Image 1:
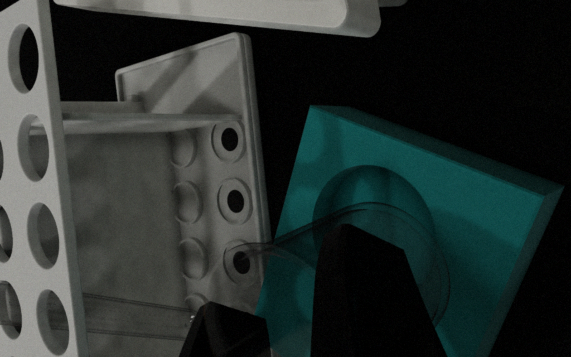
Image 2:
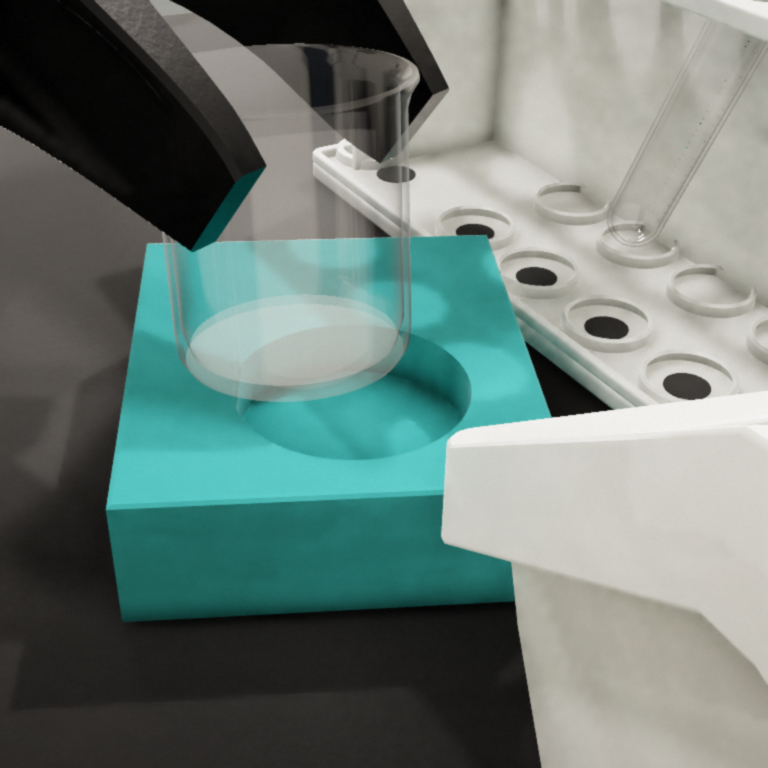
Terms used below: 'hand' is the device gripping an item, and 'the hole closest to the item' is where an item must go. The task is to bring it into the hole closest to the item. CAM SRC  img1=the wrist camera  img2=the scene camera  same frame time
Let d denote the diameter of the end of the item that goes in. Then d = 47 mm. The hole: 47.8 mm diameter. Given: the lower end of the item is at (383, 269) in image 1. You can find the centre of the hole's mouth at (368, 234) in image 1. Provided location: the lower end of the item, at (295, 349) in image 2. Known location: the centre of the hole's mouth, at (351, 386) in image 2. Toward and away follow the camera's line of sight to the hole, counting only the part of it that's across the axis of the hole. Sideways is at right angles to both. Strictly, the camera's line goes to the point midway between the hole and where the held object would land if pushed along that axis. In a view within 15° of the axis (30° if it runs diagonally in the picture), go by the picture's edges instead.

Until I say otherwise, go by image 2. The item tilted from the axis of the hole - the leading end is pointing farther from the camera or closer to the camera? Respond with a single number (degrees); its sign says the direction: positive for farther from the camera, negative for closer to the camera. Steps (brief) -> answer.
Leading end at (295, 349)
50 mm back along its center line: (278, 103)
If it were straight, that would be at (288, 112)
The difference has a component of 10.8 px farther from the camera
At about 2.07 px/mm, that's 10.8 / 2.07 = 5.2 mm
Its back end leans asin(5.2 / 50) = 6° that way, so its leading end points closer to the camera
Answer: -6
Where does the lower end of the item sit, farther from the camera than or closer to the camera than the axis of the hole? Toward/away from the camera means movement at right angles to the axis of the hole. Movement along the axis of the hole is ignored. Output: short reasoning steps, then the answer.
Image 2: leading end at (295, 349), hole at (351, 386)
Image 1: leading end at (383, 269), hole at (368, 234)
Let g be the gap along the axis, d the offset away from image 2's camera, and s the offset to the right in image 2
s ≈ -11.3 mm
In image 2 it looks 7.5 mm out along the axis: 0.83 g + 0.56 d + 0.02 s = 7.5
In image 1 it looks 12.0 mm across the axis (down is positive): 0.7 d - 0.71 s = 12.0
Solving: g = 5.5 mm, d = 5.7 mm
Answer: farther
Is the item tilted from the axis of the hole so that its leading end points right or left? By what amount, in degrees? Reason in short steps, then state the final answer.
Leading end at (295, 349)
50 mm back along its center line: (278, 103)
If it were straight, that would be at (288, 112)
The difference has a component of 10.1 px left
At about 5.58 px/mm, that's 10.1 / 5.58 = 1.8 mm
Its back end leans asin(1.8 / 50) = 2° that way, so its leading end points right
Answer: right, 2 deg
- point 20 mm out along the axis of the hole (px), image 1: (336, 246)
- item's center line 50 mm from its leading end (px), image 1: (287, 336)
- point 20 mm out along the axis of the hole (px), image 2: (352, 300)
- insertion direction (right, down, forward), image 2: [-0.02, 0.83, 0.56]
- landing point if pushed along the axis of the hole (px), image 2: (295, 371)
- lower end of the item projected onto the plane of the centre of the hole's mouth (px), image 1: (391, 265)
